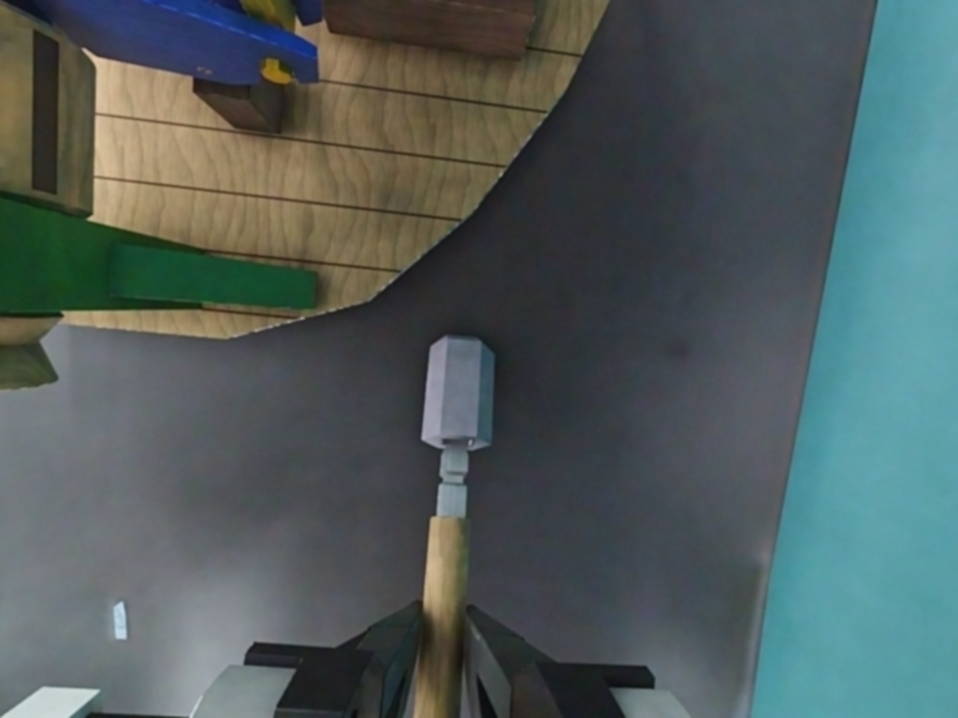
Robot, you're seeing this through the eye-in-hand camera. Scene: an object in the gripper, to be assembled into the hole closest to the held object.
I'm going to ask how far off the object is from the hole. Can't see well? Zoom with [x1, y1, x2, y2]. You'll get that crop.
[340, 390, 500, 550]
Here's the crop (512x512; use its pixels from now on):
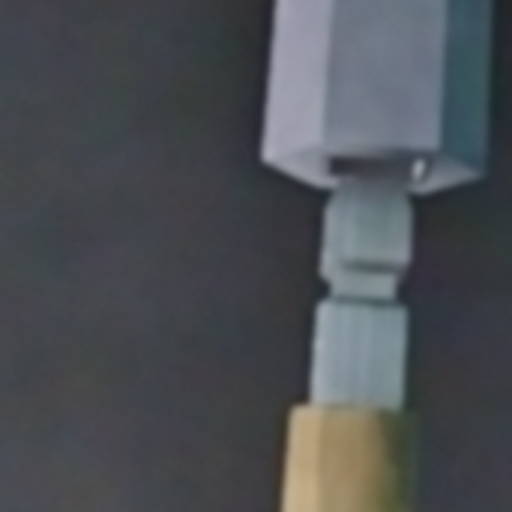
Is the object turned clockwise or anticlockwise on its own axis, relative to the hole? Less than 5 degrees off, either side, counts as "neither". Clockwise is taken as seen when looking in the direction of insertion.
neither
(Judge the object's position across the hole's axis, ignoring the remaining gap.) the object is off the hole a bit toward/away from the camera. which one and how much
toward, 3 mm
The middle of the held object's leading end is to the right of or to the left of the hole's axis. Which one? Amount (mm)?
0 mm
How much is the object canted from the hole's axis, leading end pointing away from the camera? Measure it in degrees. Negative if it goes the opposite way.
2.9
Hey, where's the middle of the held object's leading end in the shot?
(370, 188)
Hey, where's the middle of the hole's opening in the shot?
(374, 169)
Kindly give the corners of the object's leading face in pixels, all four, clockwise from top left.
(336, 175), (408, 181), (403, 199), (333, 195)
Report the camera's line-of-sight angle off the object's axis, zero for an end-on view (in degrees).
74.5 degrees
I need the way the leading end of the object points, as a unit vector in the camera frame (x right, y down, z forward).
[0.04, -0.90, 0.44]
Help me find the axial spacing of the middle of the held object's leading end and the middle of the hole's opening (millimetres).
3 mm
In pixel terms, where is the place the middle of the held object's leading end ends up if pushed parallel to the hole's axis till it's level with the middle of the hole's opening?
(371, 162)
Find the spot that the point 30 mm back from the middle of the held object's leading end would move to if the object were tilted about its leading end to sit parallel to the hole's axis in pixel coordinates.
(353, 453)
